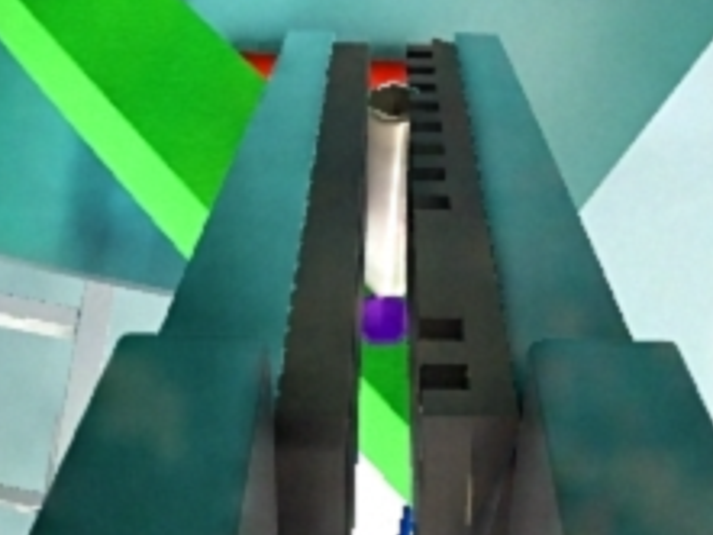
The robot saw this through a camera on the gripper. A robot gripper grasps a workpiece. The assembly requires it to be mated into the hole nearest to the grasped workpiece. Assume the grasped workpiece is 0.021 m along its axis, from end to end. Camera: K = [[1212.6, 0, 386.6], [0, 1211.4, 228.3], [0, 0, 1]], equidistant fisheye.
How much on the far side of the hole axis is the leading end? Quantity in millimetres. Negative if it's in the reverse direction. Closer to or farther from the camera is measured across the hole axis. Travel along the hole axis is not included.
-4.7

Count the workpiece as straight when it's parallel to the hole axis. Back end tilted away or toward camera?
away

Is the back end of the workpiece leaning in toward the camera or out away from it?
away
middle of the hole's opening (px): (382,318)
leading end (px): (389,277)
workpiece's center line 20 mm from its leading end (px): (393,112)
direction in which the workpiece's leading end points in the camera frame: [-0.01, 0.61, 0.79]
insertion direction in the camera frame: [-0.02, 0.57, 0.82]
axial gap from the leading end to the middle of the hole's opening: 14.5 mm
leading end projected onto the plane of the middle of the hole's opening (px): (386,361)
